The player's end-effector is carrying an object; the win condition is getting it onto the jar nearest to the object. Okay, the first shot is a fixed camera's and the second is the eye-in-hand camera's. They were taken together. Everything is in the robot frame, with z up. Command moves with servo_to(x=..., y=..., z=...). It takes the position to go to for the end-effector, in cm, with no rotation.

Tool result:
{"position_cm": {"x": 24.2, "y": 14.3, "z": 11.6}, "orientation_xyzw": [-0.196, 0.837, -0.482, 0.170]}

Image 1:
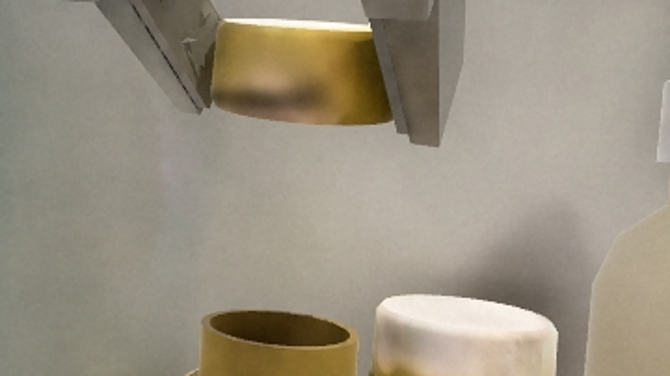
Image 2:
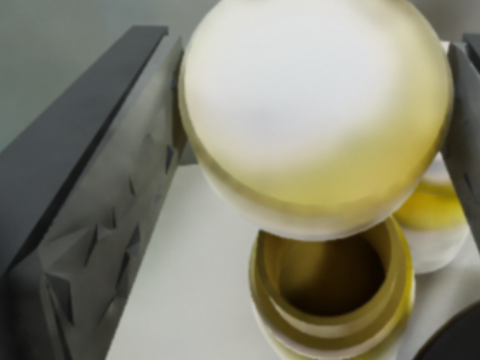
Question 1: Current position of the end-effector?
{"x": 24.2, "y": 14.3, "z": 11.6}
